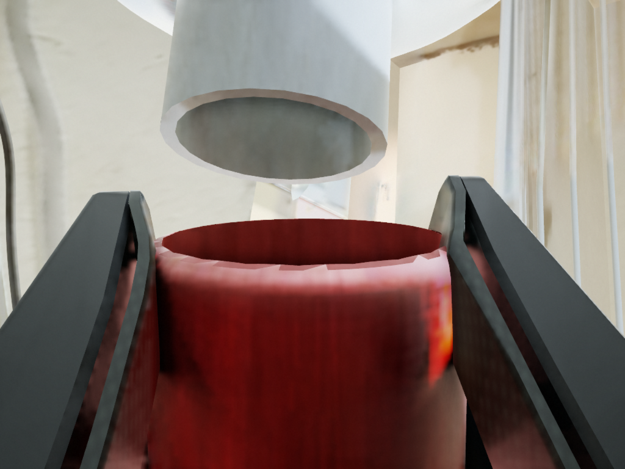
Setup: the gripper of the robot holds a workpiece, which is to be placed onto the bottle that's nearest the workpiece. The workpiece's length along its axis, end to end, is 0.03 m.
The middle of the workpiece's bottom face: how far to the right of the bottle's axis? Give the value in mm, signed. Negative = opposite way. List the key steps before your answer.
Leading end at [304, 236], bottle at [273, 143]
Gap along the axis ≈ 11.2 mm
Pushed straight on, it lands at [312, 119]
Its miss has a component of 37.0 px right
Scale that way ≈ 10.47 px/mm
Offset = 37.0 / 10.47 = 3.5 mm
Final answer: +3.5
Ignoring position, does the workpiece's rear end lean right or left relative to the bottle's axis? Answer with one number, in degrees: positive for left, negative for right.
-5
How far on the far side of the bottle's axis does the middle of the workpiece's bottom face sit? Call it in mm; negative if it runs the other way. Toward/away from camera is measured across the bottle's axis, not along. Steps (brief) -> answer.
Leading end at [304, 236], bottle at [273, 143]
Gap along the axis ≈ 11.2 mm
Pushed straight on, it lands at [312, 119]
Its miss has a component of 28.0 px to the near side
Scale that way ≈ 4.42 px/mm
Offset = 28.0 / 4.42 = 6.3 mm
Final answer: -6.3
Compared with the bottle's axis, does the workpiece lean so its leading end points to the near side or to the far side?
Near side
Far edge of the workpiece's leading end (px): [296, 214]
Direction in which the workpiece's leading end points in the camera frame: [-0.01, -0.99, -0.16]
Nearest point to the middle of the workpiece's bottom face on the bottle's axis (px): [264, 252]
